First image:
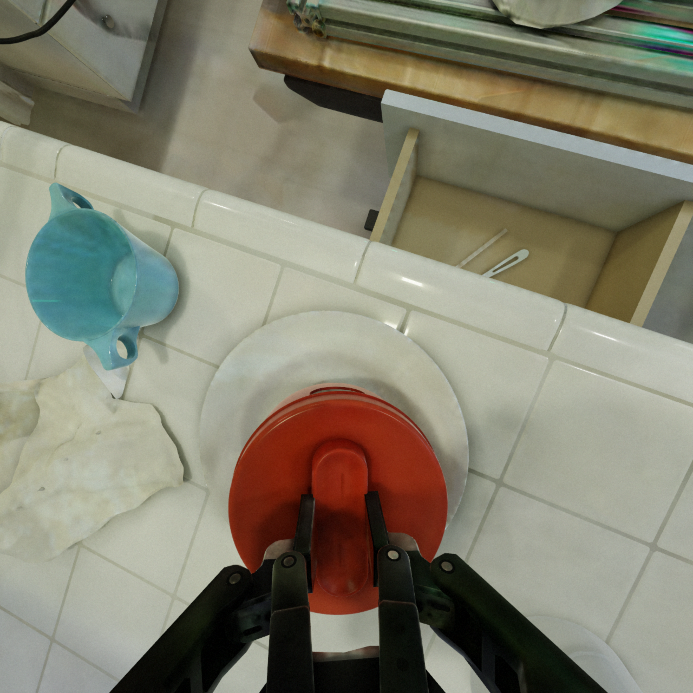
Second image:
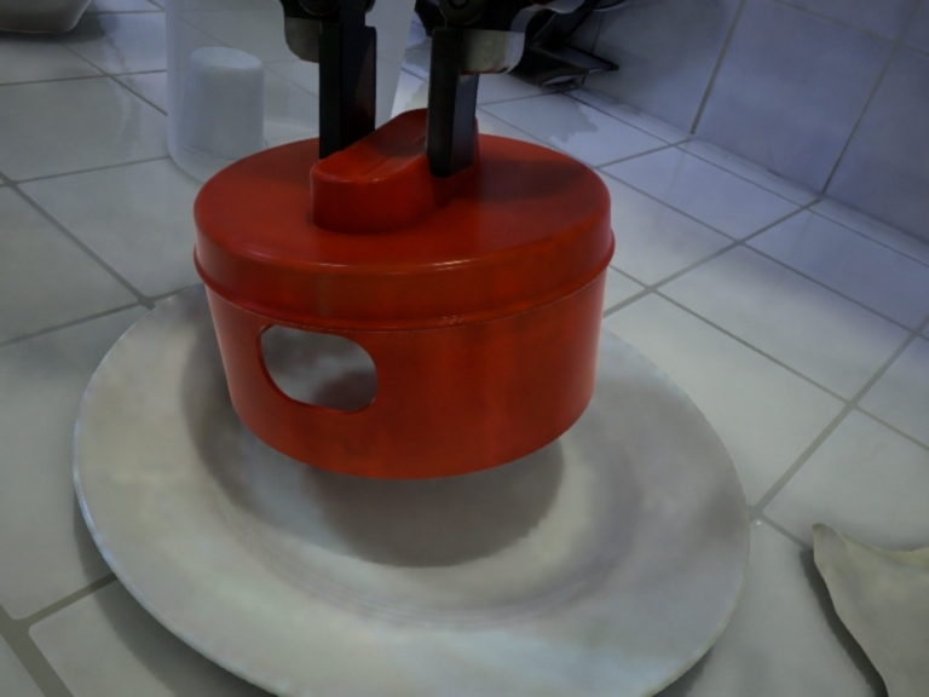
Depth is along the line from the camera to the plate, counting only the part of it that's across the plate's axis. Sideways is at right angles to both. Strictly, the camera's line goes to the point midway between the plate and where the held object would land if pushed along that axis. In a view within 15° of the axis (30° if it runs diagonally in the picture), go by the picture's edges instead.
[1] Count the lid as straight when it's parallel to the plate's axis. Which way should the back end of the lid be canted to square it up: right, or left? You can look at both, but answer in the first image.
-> It should be canted left.
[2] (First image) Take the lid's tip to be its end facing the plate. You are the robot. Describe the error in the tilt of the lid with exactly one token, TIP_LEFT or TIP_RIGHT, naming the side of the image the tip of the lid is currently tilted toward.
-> TIP_LEFT
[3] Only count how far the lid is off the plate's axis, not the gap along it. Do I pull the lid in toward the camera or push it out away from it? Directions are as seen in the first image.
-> Pull it in toward the camera, 0.9 mm.
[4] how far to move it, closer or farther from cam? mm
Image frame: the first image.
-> closer, 0.9 mm
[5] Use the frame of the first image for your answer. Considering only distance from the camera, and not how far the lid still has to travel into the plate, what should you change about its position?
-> Move it closer to the camera
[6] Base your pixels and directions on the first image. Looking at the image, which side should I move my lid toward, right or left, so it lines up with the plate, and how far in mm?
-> Left, 11.9 mm
